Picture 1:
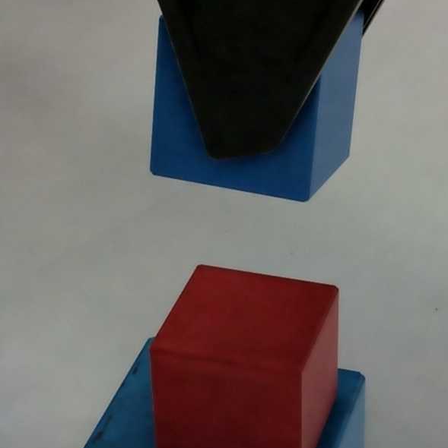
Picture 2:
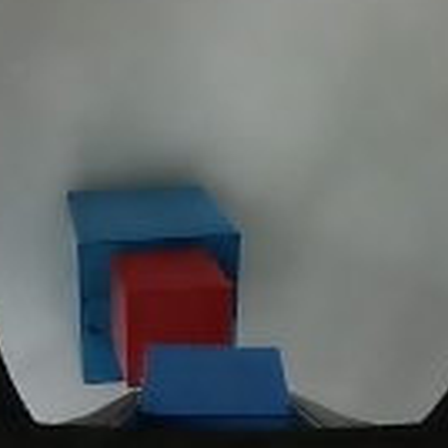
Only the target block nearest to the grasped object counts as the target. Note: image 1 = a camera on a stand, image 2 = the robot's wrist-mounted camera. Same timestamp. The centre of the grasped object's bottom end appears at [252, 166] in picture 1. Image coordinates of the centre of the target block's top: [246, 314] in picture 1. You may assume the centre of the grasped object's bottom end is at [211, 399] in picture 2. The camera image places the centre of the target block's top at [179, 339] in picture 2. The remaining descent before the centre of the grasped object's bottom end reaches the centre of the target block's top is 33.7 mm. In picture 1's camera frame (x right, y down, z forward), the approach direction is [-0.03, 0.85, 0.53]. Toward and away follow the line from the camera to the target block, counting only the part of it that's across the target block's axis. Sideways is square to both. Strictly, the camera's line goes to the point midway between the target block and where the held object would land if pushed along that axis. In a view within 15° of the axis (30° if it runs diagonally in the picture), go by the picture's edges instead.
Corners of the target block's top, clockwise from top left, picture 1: [197, 261], [340, 284], [300, 373], [146, 347]
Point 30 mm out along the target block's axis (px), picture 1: [242, 183]
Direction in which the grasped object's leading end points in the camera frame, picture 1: [-0.11, 0.94, 0.31]
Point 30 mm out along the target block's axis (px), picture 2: [207, 398]
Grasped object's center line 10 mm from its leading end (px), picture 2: [211, 423]
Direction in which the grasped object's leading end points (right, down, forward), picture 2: [-0.01, -0.13, 0.99]
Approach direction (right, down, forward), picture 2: [-0.26, -0.16, 0.95]
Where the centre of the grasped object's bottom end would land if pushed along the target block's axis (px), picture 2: [178, 332]
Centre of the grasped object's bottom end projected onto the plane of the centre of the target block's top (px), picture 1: [256, 315]
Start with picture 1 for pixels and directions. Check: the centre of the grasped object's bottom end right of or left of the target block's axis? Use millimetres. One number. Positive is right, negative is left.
1.9
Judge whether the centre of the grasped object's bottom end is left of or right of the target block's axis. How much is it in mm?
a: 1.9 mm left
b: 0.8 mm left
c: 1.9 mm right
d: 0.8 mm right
c
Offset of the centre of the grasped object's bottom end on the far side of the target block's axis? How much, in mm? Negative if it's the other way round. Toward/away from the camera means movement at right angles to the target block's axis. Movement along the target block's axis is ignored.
-0.4
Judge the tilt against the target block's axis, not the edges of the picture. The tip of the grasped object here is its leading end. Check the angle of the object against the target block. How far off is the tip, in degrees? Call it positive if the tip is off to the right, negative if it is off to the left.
-6°
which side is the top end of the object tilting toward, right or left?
right
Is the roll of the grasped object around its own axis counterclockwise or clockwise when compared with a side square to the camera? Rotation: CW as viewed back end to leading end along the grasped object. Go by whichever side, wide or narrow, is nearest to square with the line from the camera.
Clockwise
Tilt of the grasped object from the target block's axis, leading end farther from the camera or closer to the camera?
Closer
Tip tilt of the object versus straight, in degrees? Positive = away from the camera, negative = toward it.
-13°
